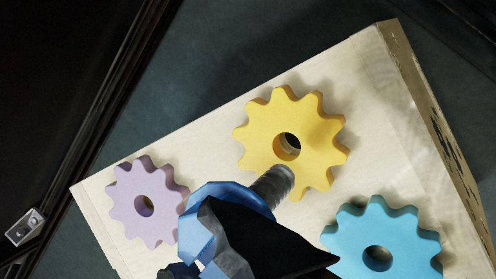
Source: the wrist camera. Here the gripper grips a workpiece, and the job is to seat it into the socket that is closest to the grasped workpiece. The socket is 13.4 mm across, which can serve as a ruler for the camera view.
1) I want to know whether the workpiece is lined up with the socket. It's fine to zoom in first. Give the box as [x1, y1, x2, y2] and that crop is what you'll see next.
[230, 110, 340, 220]
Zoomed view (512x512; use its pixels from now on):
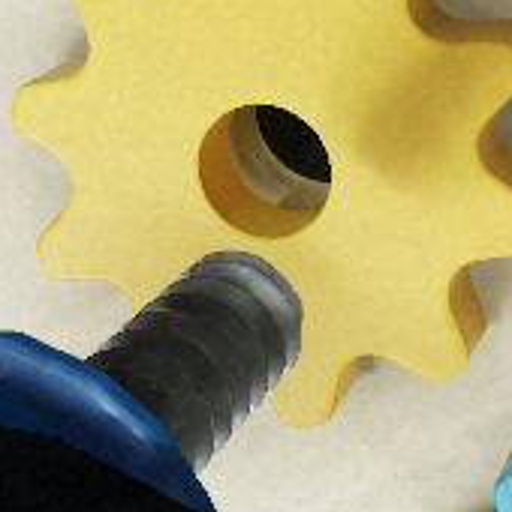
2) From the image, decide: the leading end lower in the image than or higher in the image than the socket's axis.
Lower
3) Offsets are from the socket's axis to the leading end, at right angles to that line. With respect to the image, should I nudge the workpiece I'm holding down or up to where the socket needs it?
up
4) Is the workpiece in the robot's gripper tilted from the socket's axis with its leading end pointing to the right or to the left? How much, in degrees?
Right, 3 degrees
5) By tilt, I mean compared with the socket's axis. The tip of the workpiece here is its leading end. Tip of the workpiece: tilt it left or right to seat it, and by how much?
Left by 3°
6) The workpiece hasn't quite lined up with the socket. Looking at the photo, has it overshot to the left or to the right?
It has overshot to the right.
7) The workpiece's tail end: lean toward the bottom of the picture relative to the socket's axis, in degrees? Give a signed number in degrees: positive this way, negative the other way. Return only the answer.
2
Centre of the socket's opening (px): (263, 171)
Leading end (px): (245, 302)
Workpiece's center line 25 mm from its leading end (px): (130, 417)
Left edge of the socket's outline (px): (197, 163)
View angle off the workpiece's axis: 31 degrees
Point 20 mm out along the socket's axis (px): (193, 234)
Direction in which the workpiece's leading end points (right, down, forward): [0.43, -0.29, 0.86]
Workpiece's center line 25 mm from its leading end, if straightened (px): (144, 410)
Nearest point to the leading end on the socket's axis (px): (202, 226)
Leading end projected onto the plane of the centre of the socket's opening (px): (303, 241)
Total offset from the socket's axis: 0.8 cm
